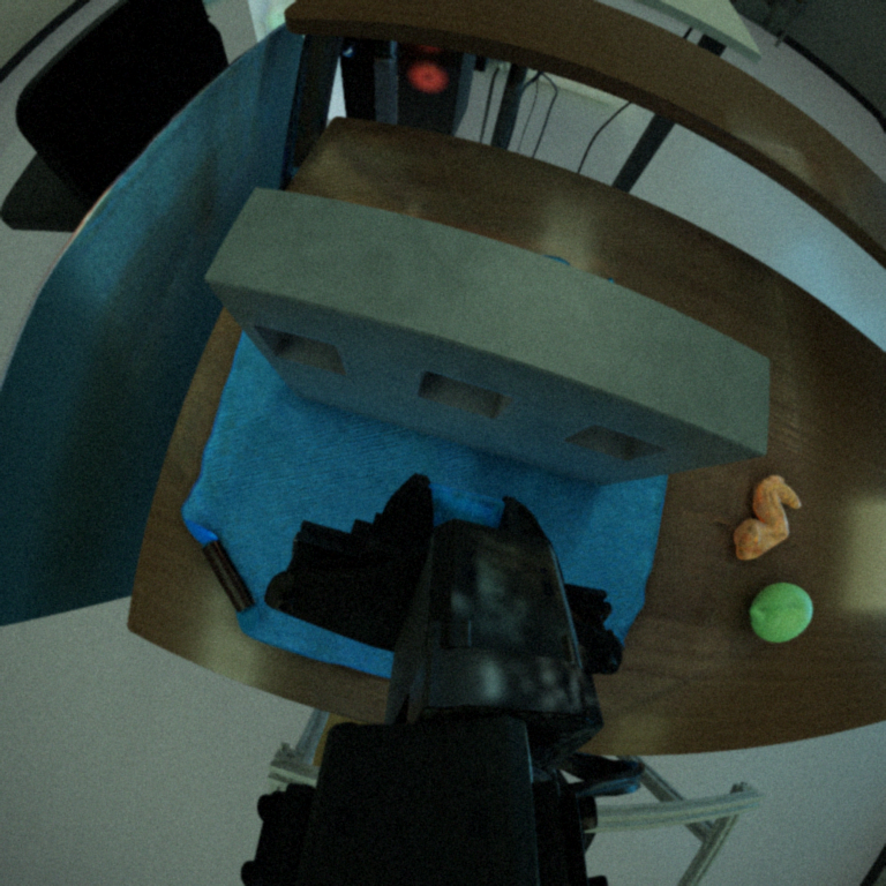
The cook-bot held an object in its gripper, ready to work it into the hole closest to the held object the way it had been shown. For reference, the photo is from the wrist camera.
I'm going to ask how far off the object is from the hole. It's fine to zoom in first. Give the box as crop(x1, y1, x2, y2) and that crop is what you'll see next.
crop(400, 360, 610, 570)
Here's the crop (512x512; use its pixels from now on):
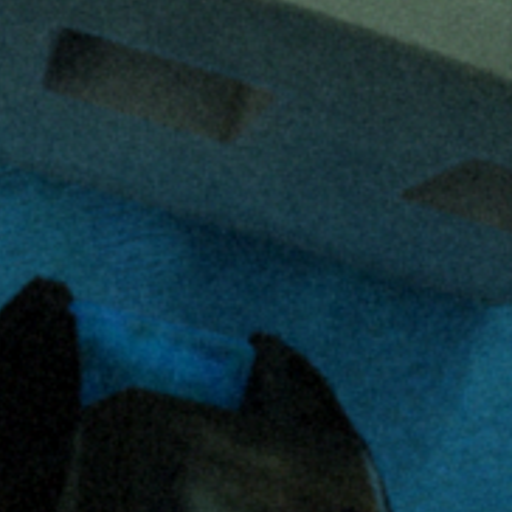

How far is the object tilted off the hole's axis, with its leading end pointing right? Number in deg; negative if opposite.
-1

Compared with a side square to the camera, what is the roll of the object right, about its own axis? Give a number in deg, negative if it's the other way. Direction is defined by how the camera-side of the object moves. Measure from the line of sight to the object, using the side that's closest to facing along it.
10

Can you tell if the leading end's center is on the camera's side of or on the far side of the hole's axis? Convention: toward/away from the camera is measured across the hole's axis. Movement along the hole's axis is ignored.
Far side

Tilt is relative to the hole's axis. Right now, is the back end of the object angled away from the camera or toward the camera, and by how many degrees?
Away from the camera, 6 degrees

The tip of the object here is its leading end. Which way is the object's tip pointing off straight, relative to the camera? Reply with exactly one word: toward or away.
toward

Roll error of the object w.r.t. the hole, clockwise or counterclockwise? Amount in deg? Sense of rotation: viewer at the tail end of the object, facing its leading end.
Clockwise, 3 degrees

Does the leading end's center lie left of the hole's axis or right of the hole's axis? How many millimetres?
Right, 9.2 mm

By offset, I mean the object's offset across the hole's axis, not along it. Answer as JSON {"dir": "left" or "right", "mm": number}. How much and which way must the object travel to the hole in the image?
{"dir": "left", "mm": 9.2}
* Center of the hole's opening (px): (150, 90)
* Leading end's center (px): (150, 316)
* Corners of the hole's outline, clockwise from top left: (52, 23), (280, 92), (228, 145), (41, 89)
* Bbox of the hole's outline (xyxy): [41, 23, 280, 145]
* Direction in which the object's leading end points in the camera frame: [0.26, -0.96, 0.08]
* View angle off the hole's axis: 73 degrees

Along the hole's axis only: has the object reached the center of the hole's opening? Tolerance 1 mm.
No
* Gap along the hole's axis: 33.1 mm
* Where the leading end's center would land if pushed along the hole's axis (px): (204, 116)
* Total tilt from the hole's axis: 6 degrees
